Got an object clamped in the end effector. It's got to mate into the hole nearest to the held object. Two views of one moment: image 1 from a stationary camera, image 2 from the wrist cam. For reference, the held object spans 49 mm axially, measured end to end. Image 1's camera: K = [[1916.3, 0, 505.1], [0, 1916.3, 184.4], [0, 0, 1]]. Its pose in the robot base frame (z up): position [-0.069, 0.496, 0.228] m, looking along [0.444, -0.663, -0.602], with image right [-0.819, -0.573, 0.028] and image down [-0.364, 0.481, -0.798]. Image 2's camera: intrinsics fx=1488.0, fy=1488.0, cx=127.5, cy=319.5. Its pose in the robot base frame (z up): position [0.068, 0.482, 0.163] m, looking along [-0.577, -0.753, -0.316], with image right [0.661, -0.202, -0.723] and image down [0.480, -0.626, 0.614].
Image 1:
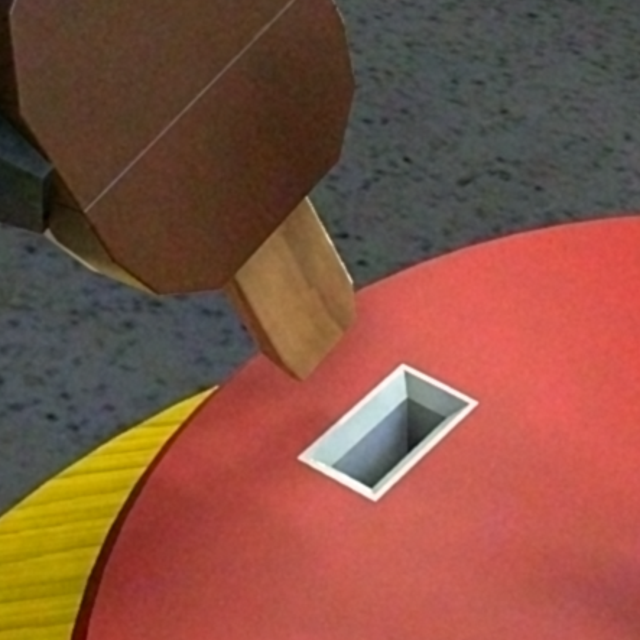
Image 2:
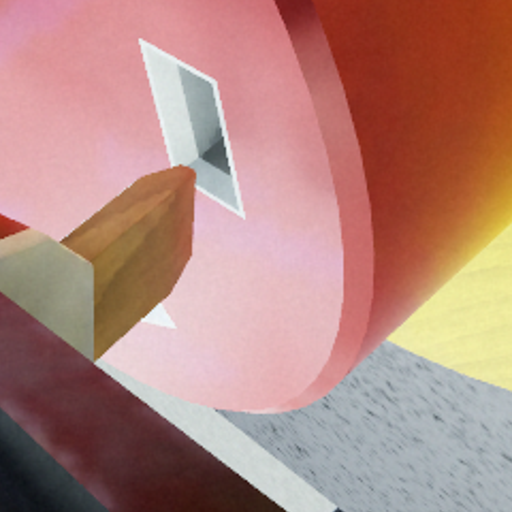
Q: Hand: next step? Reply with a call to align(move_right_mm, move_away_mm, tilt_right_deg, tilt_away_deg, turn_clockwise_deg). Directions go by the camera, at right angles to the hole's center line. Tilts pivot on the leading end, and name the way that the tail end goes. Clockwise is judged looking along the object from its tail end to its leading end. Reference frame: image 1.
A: align(5.0, -3.2, 20, 4, -3)
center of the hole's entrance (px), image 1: (389, 429)
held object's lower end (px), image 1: (325, 349)
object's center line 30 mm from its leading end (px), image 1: (170, 75)
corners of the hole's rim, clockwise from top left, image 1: (315, 456), (405, 375), (461, 404), (373, 487)
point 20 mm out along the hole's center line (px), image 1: (387, 239)
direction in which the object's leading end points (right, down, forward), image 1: [0.31, 0.70, 0.64]
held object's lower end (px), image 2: (187, 209)
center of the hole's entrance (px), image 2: (193, 130)
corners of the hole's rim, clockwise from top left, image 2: (151, 54), (208, 86), (233, 203), (180, 170)
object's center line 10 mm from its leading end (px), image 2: (102, 281)
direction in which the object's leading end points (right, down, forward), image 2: [0.58, -0.52, 0.62]
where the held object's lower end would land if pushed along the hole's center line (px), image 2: (249, 157)
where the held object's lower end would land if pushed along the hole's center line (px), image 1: (327, 404)

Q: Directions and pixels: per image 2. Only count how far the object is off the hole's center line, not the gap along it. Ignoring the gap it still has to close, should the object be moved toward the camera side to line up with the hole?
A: No

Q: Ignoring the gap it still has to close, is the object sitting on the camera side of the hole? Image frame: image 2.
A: Yes

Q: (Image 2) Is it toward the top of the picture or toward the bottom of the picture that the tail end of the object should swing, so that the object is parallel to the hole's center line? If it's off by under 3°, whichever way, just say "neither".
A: neither
